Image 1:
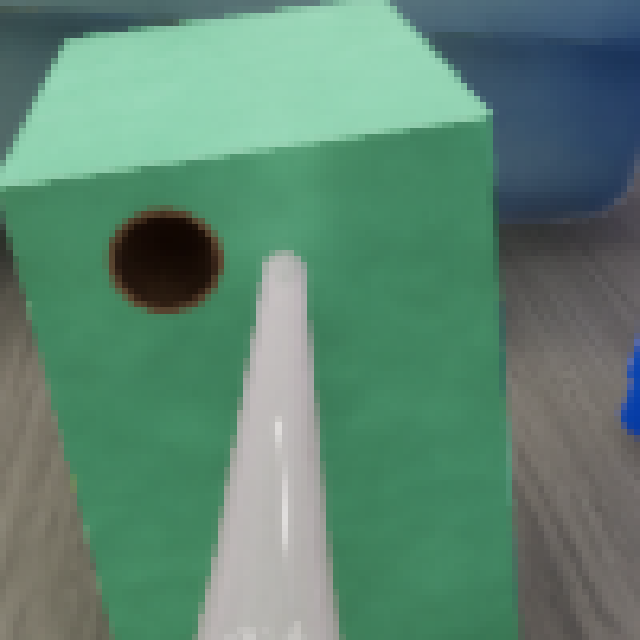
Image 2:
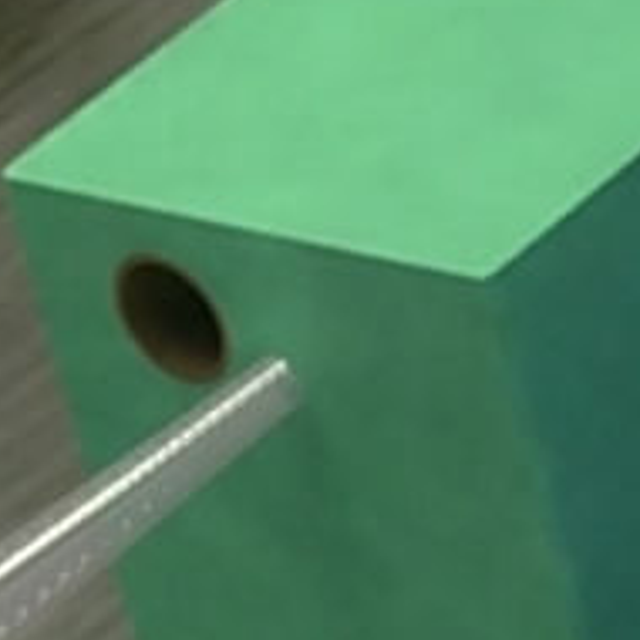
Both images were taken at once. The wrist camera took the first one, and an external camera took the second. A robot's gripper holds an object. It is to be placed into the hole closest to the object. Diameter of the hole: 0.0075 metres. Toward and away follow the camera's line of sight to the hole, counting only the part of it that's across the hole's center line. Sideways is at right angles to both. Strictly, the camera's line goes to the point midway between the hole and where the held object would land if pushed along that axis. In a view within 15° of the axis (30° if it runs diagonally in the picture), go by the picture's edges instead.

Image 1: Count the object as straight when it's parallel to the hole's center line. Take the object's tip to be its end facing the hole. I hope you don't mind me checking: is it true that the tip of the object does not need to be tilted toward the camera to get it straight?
Yes

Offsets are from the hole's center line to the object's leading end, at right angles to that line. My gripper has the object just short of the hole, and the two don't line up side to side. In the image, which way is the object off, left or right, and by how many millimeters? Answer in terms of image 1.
Right, 8.8 mm

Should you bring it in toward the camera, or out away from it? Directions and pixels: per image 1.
In toward the camera

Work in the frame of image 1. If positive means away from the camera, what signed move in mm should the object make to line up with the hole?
-1.0 mm

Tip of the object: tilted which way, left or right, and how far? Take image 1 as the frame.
6° to the right
